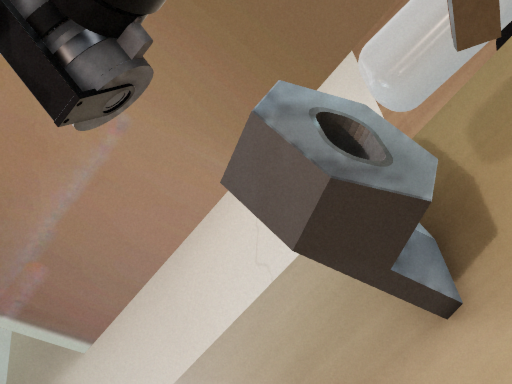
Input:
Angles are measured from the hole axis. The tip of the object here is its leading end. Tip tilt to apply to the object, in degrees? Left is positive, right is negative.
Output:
-19°
